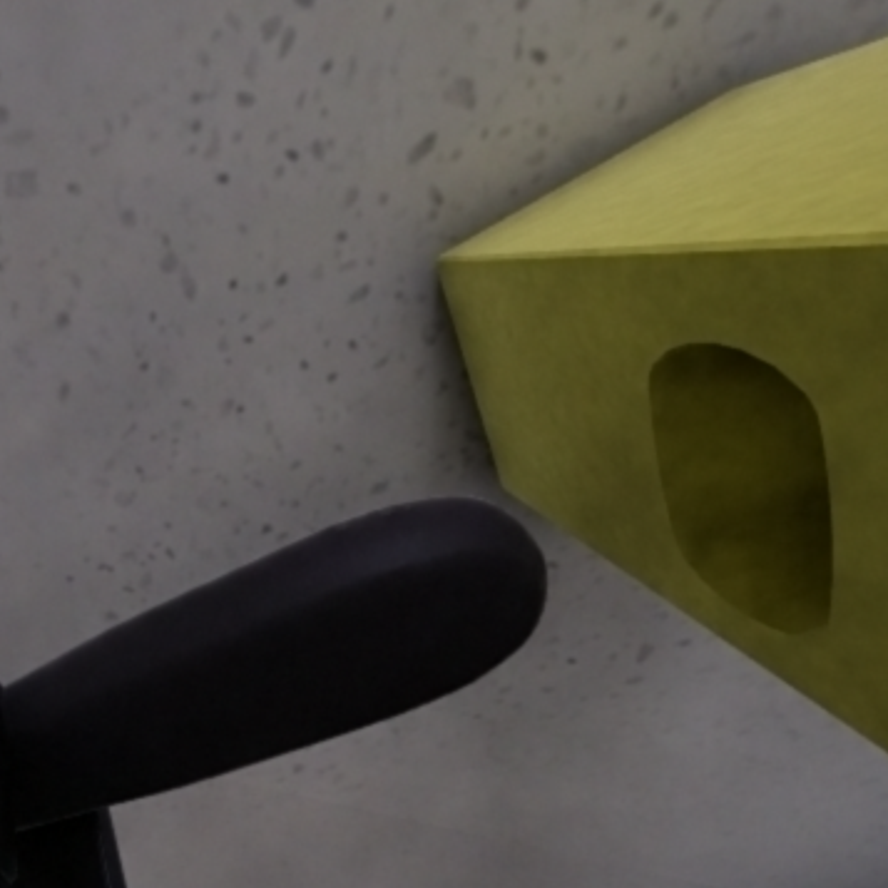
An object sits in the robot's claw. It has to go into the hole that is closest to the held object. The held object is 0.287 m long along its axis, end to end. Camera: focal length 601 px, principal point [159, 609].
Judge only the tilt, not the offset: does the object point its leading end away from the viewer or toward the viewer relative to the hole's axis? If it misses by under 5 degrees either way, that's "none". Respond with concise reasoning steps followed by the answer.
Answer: Leading end at [538, 549]
50 mm back along its center line: [206, 681]
If it were straight, that would be at [208, 687]
The difference has a component of 0.8 px away from the viewer
At about 1.59 px/mm, that's 0.8 / 1.59 = 0.5 mm
Its tail end leans asin(0.5 / 50) = 1° that way, so its leading end points toward the viewer
Answer: none
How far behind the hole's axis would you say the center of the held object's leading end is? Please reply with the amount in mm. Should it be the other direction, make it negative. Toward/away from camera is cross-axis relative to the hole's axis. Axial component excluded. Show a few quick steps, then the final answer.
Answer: Leading end at [538, 549], hole at [731, 493]
Gap along the axis ≈ 12.7 mm
Pushed straight in, it lands at [640, 507]
Its miss has a component of 85.1 px away from the viewer
Scale that way ≈ 4.77 px/mm
Offset = 85.1 / 4.77 = 17.8 mm
Answer: 17.8
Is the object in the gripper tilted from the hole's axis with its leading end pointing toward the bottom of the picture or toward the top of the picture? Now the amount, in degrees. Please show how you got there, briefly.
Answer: Leading end at [538, 549]
50 mm back along its center line: [206, 681]
If it were straight, that would be at [208, 687]
The difference has a component of 6.1 px toward the top of the picture
At about 6.37 px/mm, that's 6.1 / 6.37 = 1.0 mm
Its tail end leans asin(1.0 / 50) = 1° that way, so its leading end points toward the bottom of the picture
Answer: 1 degree down
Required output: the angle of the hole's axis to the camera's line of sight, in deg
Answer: 63
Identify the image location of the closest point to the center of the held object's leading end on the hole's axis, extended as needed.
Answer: [596, 548]
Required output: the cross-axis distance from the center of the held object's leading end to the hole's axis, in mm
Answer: 18.0
